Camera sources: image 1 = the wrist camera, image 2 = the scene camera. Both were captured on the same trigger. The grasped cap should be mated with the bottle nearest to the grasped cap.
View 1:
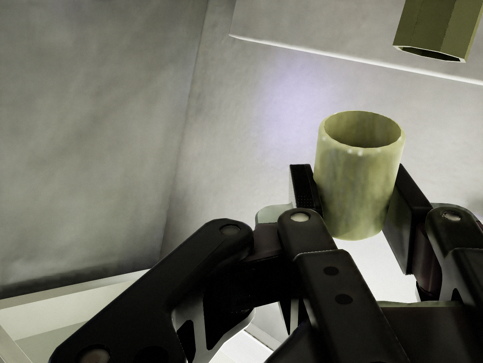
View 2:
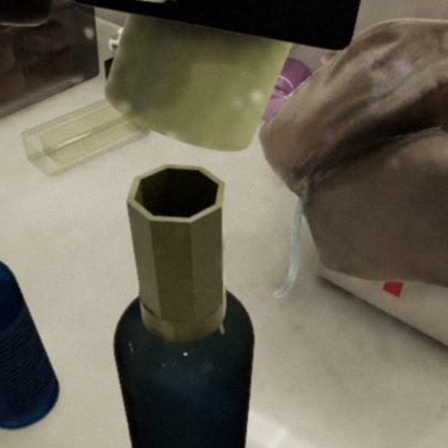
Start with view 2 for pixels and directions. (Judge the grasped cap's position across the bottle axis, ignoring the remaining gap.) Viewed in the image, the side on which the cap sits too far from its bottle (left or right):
Right
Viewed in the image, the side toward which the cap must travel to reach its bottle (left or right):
Left
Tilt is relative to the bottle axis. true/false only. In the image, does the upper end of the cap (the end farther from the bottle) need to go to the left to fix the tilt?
true
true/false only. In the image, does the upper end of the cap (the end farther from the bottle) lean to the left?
false
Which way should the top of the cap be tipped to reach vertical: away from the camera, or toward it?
toward
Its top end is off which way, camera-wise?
Away from the camera.
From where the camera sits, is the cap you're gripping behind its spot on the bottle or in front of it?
In front
